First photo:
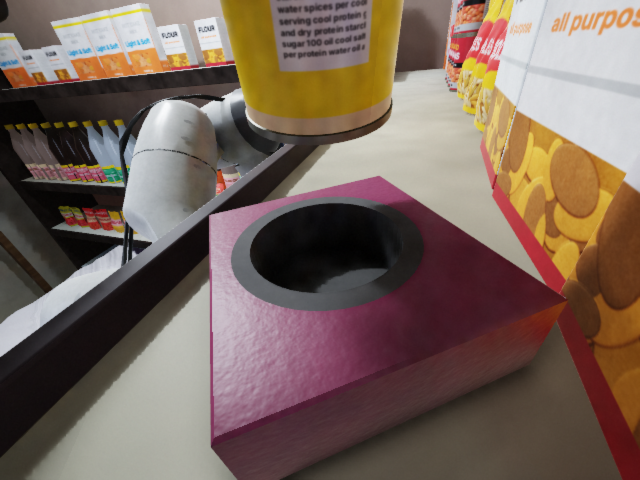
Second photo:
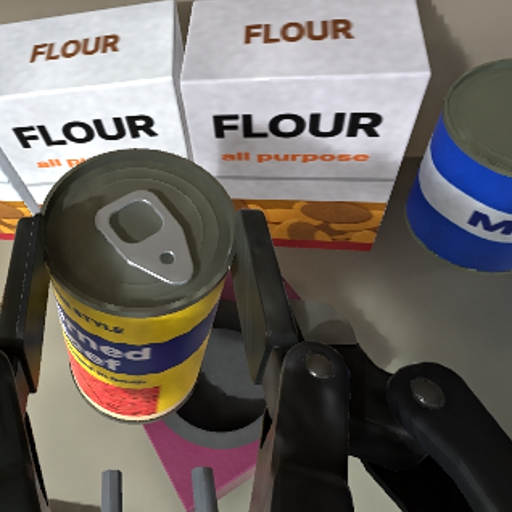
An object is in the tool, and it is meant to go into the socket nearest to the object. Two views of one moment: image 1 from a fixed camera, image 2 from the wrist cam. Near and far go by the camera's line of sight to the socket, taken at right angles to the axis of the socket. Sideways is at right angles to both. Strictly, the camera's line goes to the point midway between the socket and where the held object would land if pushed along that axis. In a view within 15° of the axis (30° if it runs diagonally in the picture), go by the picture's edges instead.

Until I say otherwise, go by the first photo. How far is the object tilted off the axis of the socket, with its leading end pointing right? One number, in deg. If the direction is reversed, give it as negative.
-2
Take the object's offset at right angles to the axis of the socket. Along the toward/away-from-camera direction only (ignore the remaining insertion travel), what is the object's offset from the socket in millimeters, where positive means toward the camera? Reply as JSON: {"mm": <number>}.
{"mm": -30.2}
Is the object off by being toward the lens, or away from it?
Away from the lens, 30.2 mm.
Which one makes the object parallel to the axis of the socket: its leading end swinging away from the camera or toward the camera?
Toward
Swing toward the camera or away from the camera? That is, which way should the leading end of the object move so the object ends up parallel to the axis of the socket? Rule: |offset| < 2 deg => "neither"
Toward
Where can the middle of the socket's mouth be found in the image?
(325, 238)
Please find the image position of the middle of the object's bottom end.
(318, 109)
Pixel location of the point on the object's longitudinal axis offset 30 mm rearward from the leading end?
(312, 3)
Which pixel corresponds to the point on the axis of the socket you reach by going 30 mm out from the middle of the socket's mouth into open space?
(316, 155)
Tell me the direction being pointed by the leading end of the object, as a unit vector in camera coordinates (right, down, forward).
[0.06, 0.67, 0.74]
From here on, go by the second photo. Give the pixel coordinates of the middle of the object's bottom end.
(135, 354)
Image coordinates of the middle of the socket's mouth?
(216, 367)
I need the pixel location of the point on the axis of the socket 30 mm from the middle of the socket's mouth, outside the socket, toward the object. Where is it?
(211, 346)
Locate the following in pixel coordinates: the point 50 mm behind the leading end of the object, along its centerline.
(136, 295)
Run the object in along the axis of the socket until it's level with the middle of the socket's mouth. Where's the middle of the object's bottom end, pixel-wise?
(152, 380)
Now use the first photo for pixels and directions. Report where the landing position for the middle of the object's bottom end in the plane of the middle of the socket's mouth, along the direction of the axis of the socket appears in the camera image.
(326, 200)
